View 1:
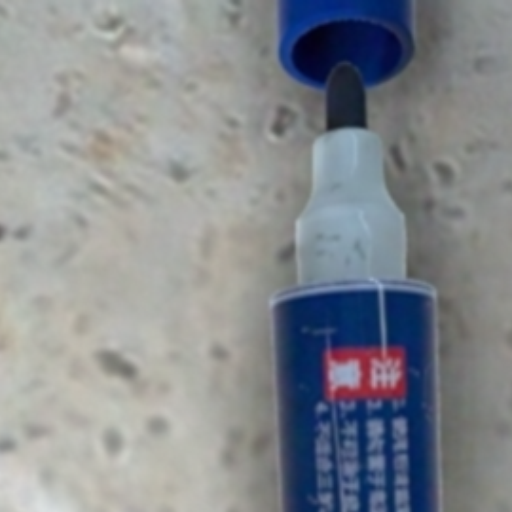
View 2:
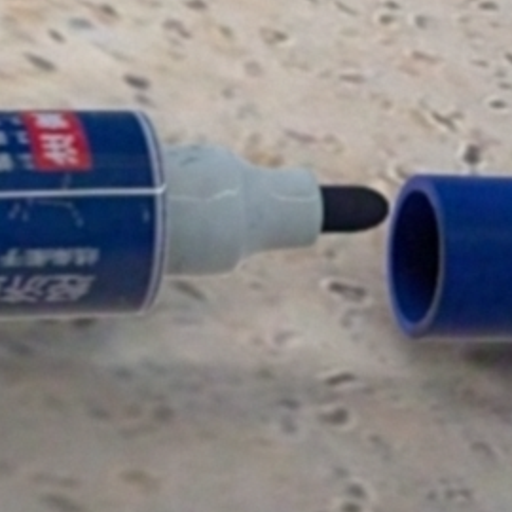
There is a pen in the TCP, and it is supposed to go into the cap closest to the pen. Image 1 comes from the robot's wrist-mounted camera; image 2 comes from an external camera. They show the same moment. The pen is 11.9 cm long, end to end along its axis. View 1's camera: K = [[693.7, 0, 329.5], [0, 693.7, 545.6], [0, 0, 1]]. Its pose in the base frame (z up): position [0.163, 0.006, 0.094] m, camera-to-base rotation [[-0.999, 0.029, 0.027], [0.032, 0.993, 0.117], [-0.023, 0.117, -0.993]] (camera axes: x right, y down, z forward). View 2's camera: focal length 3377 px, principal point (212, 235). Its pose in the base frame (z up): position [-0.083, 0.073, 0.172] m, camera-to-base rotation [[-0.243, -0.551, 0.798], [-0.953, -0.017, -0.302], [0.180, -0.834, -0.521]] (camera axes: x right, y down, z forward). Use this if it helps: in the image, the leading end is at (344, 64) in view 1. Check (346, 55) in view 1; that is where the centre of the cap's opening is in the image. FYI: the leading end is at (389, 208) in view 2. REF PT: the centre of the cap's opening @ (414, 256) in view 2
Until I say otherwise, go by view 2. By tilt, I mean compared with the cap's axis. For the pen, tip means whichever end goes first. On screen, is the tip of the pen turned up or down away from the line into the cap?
up

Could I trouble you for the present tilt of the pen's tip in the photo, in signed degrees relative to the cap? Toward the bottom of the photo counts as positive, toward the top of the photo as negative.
-2°

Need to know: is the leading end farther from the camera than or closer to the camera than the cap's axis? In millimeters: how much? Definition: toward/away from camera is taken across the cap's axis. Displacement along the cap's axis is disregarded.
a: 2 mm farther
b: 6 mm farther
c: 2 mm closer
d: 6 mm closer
c

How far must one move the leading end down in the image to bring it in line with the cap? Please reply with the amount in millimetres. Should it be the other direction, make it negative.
4

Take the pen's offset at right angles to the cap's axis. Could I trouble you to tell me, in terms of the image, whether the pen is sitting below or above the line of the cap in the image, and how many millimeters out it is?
Above, 4 mm

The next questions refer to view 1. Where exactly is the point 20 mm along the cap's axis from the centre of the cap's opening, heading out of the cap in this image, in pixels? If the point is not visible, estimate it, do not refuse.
(351, 239)

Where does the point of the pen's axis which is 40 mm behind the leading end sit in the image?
(357, 443)

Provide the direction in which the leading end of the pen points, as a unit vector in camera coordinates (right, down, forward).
[-0.04, -0.99, -0.15]

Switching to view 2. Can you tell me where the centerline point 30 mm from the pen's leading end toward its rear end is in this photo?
(73, 213)

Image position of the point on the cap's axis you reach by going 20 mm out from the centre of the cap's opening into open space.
(210, 251)

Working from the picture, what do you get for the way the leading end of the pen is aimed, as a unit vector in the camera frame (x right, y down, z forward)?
[0.96, -0.02, 0.29]

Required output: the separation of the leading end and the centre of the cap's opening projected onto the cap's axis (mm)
4 mm

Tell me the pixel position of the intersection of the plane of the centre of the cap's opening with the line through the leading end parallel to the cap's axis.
(425, 209)

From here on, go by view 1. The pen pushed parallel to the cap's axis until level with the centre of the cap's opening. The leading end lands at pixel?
(343, 27)
